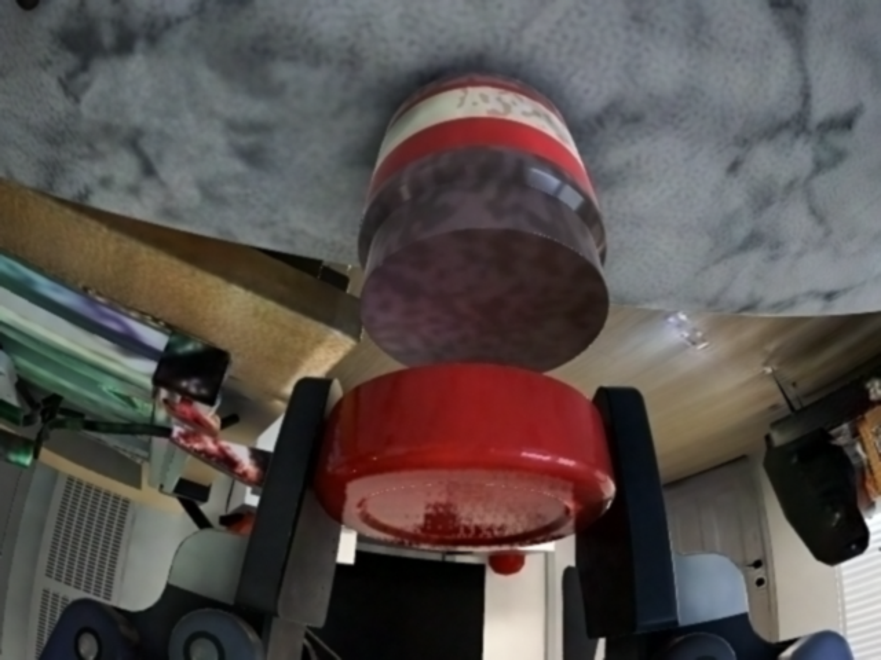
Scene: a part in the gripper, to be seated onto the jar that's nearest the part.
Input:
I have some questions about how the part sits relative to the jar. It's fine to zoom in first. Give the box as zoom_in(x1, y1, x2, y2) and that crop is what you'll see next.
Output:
zoom_in(240, 130, 730, 620)
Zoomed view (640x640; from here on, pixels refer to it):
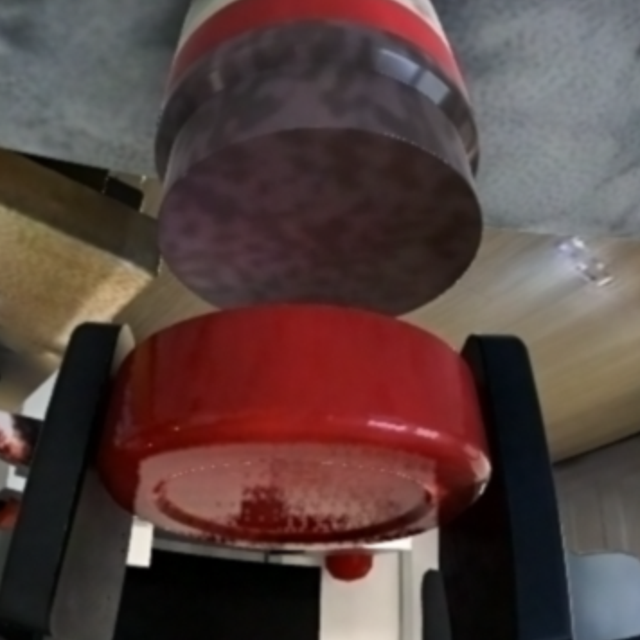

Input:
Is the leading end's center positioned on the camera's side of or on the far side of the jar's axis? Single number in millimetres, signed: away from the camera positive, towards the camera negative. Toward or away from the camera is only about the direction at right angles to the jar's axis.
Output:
10.5

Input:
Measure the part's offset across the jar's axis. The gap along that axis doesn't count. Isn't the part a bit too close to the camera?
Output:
No

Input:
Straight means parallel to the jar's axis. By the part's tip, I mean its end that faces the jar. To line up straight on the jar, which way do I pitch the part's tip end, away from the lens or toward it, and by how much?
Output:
Toward the lens, 7°

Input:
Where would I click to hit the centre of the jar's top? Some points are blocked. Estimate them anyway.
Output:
(320, 252)

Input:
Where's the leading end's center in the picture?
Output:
(294, 411)

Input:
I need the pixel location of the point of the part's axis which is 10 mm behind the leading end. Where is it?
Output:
(292, 488)

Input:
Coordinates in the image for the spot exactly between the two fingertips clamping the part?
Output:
(298, 361)

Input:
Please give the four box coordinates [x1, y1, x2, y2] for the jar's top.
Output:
[155, 128, 482, 330]

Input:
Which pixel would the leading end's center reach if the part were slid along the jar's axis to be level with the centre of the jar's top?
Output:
(296, 297)

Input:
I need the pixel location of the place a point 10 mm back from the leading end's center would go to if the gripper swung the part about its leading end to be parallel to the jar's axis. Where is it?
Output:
(292, 490)
